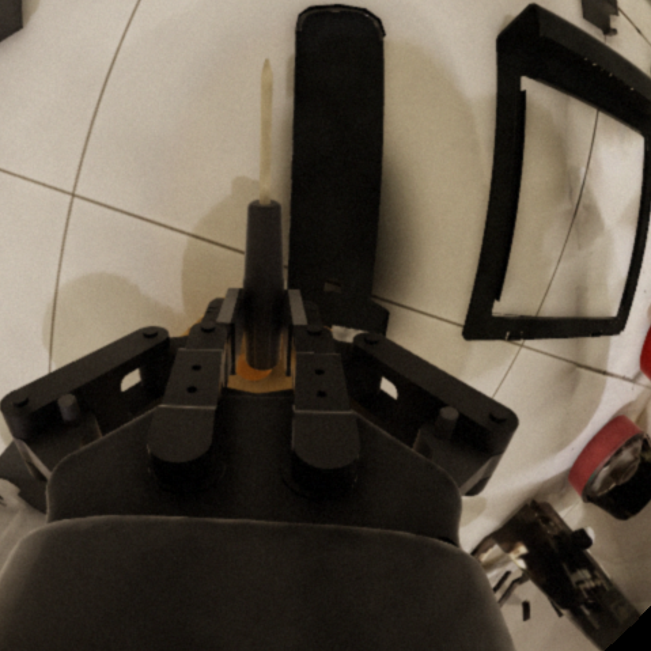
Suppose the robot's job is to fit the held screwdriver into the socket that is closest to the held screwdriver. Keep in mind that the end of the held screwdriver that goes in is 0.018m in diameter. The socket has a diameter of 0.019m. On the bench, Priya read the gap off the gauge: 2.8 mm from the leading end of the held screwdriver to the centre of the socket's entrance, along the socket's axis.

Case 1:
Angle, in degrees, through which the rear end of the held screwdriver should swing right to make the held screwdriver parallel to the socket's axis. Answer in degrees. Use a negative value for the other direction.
1

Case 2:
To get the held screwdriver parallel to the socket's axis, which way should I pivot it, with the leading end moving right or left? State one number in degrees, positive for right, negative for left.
-1

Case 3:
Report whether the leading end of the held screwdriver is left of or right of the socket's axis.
Right

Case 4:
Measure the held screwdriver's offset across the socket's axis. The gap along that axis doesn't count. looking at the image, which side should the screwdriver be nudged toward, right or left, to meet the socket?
left

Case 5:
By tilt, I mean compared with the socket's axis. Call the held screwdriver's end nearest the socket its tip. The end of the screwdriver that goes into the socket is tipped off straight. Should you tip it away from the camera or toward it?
away

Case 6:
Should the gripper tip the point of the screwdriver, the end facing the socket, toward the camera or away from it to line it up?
Away from it

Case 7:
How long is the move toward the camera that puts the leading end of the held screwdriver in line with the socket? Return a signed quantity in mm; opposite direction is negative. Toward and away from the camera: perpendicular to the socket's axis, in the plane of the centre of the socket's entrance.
0
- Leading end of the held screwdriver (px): [262, 361]
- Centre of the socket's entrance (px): [253, 365]
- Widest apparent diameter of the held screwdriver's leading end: 32 px
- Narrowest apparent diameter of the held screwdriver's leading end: 22 px
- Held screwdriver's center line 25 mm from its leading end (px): [263, 322]
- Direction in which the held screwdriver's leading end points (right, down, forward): [-0.02, 0.89, 0.46]
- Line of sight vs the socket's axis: 38 degrees
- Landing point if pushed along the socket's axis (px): [262, 365]
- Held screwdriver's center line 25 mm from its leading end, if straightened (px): [264, 326]
